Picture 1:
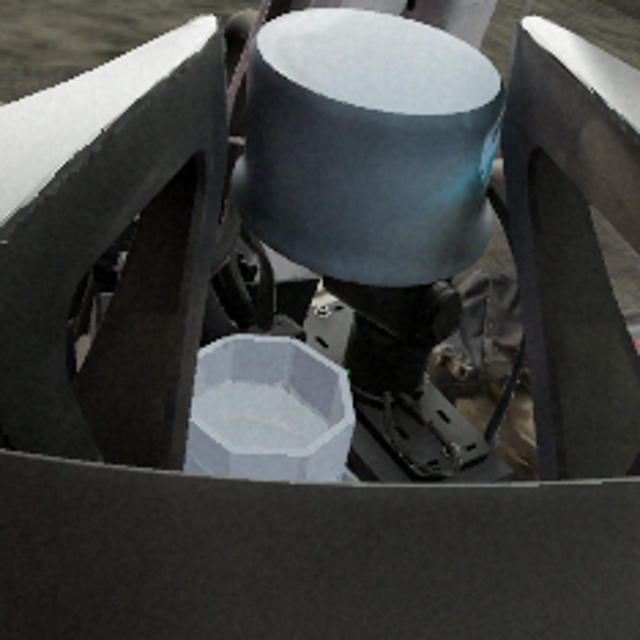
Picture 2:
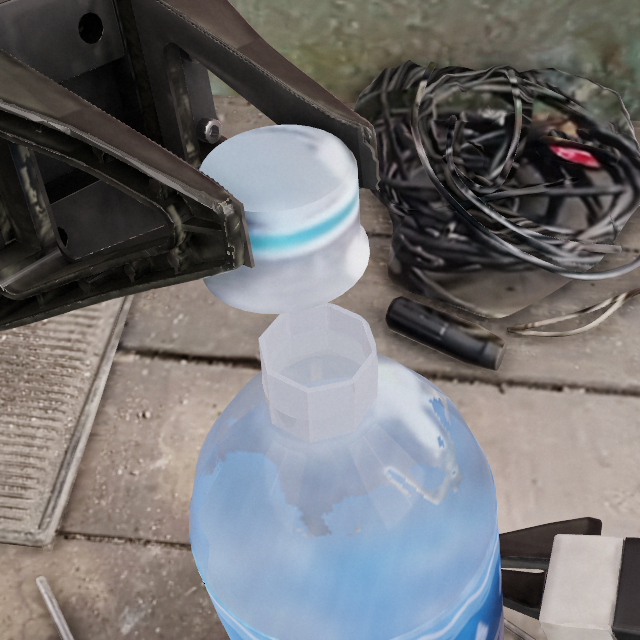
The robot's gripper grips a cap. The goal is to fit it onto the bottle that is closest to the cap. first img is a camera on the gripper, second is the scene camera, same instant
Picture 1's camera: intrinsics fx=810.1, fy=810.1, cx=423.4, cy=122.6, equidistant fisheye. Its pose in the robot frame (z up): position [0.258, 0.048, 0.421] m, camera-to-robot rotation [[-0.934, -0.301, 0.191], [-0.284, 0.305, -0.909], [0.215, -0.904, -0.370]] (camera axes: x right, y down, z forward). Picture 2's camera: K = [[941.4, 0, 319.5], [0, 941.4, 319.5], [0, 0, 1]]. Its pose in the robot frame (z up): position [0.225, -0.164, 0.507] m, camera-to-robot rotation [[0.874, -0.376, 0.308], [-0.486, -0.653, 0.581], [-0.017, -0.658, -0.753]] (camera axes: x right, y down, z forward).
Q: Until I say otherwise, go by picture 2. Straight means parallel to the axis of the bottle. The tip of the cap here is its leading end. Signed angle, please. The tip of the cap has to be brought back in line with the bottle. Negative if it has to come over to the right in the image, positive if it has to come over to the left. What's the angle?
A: 3°

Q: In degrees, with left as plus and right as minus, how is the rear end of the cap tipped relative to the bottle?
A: +3°

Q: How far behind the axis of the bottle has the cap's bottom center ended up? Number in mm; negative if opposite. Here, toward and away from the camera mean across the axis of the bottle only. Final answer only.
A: -5.6

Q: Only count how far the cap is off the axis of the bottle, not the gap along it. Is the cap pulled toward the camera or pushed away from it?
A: pulled

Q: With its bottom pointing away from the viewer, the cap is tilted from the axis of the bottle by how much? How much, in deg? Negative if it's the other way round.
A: -5

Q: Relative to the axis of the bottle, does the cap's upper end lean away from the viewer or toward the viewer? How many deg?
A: 5° away
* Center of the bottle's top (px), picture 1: (267, 390)
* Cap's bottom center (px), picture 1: (361, 202)
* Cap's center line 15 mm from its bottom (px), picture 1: (381, 100)
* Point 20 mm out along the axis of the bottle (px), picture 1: (283, 285)
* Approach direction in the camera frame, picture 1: [-0.21, 0.90, 0.37]
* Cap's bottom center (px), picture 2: (285, 257)
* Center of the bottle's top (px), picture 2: (317, 345)
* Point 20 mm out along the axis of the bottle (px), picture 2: (315, 287)
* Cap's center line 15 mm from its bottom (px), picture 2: (277, 197)
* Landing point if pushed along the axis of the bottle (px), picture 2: (292, 365)
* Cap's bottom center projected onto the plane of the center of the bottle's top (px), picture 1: (321, 400)
